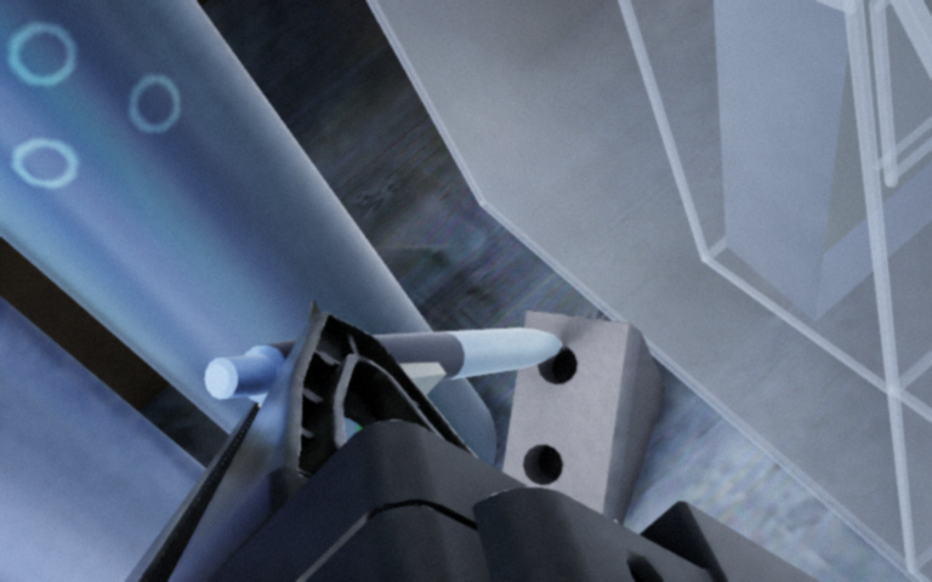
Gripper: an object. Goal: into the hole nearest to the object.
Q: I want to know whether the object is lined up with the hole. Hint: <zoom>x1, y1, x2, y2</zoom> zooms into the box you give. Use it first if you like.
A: <zoom>480, 290, 620, 430</zoom>
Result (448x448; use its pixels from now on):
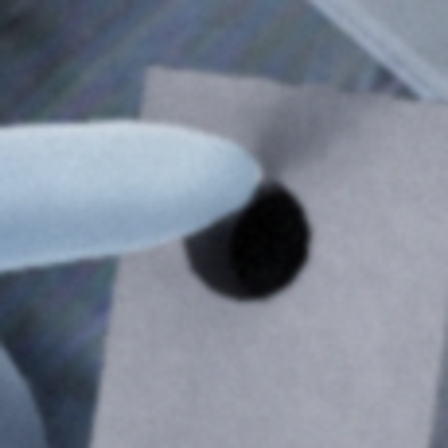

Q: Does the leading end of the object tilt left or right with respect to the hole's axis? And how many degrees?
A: right, 9 deg
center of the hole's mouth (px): [246, 237]
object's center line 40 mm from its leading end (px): [70, 190]

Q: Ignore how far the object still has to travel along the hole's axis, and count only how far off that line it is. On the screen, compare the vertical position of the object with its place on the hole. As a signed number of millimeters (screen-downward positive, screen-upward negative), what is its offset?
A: -5.6 mm

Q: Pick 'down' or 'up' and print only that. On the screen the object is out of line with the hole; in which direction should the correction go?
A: down
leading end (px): [248, 173]
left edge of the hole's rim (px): [183, 238]
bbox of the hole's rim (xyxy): [183, 174, 310, 301]
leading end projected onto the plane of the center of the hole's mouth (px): [250, 174]
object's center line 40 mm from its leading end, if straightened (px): [150, 136]
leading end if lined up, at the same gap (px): [244, 237]

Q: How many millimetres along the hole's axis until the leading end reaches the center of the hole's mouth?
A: Hard to tell when looking along the axis: roughly 0 to 22 mm. A look from the side would help.

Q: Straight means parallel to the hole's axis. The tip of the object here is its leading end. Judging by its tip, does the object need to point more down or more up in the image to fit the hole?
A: down

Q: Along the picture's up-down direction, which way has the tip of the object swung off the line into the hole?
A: Upward
